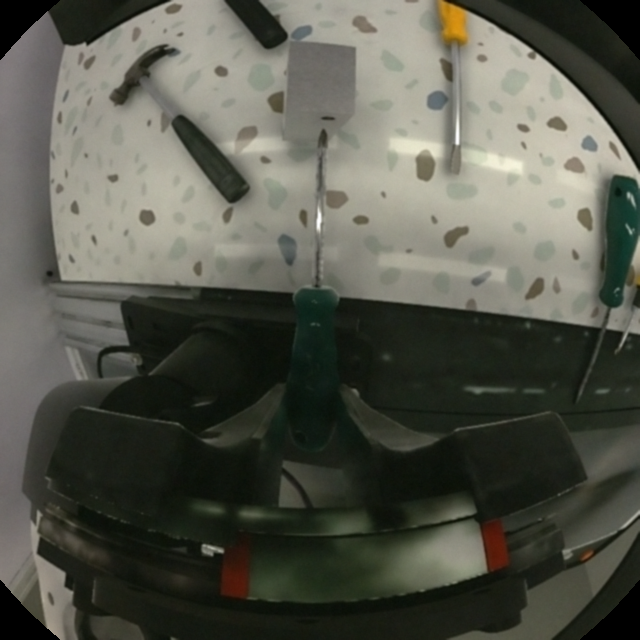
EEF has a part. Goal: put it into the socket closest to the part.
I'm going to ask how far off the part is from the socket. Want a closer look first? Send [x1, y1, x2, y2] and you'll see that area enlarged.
[290, 80, 390, 180]
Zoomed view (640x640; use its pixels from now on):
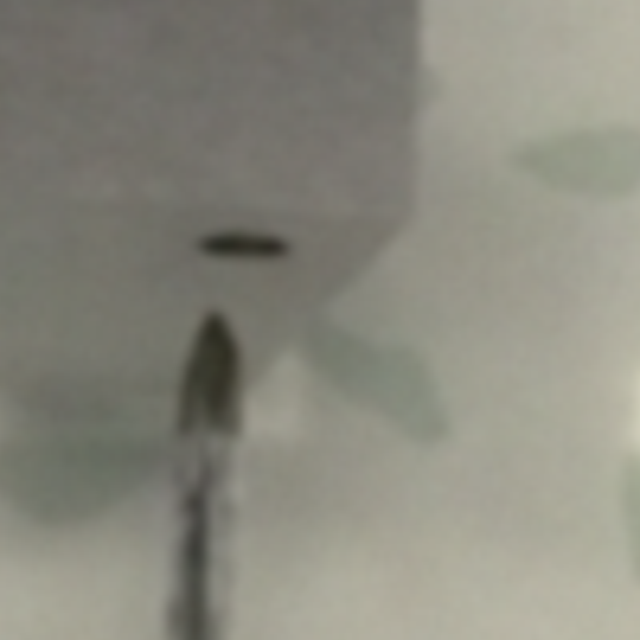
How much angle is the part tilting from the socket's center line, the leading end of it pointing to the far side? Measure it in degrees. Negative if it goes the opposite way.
+9
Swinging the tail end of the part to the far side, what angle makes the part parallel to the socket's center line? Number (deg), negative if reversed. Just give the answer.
+9
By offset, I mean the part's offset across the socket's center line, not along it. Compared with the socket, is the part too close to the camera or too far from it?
Too far
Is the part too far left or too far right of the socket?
left
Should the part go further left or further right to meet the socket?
right
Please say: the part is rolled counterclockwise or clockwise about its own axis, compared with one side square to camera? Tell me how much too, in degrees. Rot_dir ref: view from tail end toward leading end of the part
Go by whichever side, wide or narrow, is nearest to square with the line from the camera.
Unclear from this view: probably between 45° clockwise and 1° clockwise. A closer look or another angle would help.
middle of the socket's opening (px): x=243, y=246
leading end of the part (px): x=214, y=313
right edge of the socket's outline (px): x=292, y=248
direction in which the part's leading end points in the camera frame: [0.04, -0.96, -0.26]
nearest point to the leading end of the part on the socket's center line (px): x=242, y=290
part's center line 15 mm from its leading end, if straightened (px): x=207, y=509
